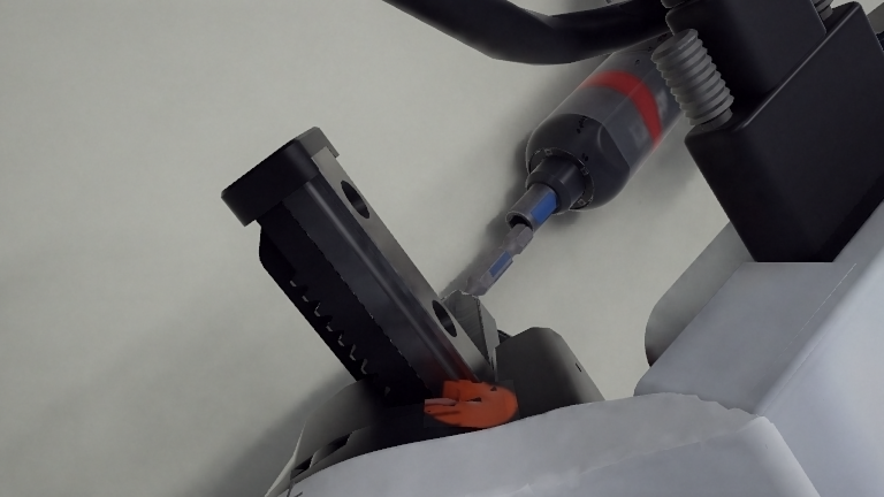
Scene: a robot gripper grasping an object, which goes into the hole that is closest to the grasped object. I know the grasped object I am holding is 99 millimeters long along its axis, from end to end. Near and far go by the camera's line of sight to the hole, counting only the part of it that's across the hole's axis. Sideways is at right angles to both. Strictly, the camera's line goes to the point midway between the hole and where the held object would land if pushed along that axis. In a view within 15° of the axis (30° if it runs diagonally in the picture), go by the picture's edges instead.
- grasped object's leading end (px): (525, 231)
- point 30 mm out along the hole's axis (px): (461, 288)
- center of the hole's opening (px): (519, 224)
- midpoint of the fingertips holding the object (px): (451, 313)
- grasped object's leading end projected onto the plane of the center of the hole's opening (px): (528, 228)
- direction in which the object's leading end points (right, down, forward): [0.60, -0.61, 0.52]
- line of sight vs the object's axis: 53 degrees
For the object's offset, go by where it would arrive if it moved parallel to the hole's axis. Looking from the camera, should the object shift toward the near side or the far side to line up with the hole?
Far side
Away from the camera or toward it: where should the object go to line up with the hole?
Away from it
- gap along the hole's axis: 1.5 mm
